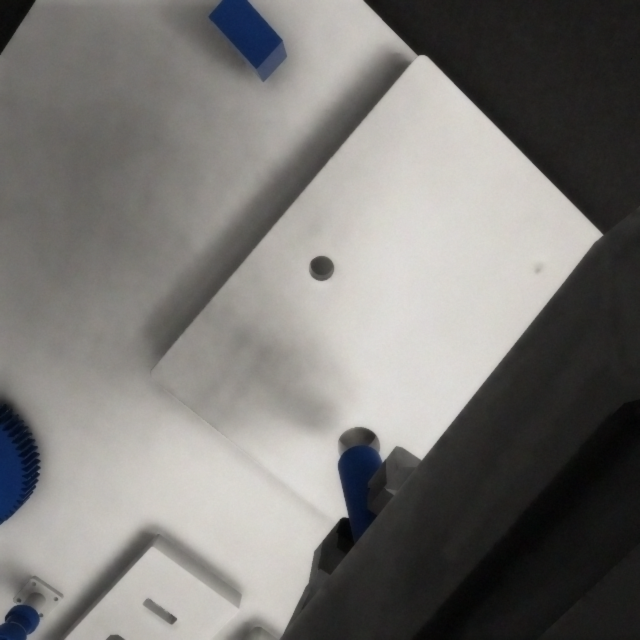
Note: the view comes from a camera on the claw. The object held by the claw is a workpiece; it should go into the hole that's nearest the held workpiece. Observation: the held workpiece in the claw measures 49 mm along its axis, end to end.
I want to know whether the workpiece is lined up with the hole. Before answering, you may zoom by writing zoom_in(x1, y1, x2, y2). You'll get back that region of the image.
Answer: zoom_in(270, 370, 420, 520)
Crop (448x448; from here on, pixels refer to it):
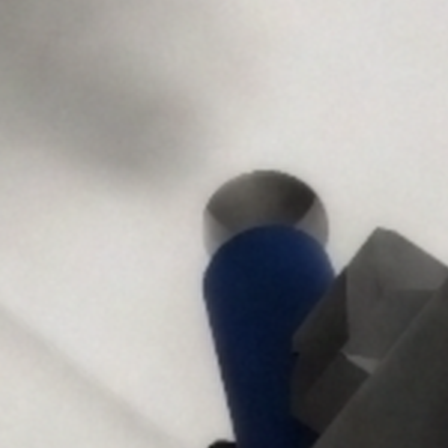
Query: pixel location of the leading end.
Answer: (267, 280)
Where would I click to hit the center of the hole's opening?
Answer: (264, 229)
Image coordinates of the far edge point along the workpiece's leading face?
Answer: (273, 335)
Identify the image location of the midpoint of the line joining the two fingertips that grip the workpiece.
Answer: (319, 412)
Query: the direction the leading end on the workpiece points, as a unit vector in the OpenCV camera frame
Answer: [-0.10, -0.31, 0.94]
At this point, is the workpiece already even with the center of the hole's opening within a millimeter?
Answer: no
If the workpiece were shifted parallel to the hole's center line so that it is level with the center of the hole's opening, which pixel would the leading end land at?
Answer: (258, 205)
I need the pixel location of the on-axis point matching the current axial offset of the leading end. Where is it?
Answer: (273, 306)
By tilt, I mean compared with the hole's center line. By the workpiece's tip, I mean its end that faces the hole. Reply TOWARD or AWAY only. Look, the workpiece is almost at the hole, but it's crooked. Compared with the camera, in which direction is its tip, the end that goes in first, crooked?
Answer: TOWARD
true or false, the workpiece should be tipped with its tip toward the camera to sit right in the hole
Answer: false
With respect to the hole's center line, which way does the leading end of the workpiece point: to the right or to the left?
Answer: left
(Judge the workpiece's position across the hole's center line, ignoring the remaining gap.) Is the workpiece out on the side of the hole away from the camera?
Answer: No
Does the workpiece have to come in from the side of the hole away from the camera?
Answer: No
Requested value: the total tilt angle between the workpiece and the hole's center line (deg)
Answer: 8
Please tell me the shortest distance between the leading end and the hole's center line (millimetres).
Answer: 4
